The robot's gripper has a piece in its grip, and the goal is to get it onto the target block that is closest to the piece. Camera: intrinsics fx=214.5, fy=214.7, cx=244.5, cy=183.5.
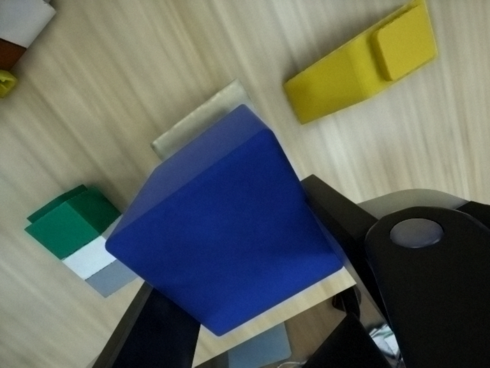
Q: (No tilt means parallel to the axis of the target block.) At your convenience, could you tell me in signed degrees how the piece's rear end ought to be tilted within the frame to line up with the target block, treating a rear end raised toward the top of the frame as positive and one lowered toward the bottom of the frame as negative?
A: +8°
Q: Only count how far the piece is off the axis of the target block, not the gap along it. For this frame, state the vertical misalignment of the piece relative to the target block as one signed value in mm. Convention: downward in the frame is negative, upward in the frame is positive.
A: -6.5 mm
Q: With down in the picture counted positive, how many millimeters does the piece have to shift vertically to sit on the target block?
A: -6.5 mm
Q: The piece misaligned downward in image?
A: Yes
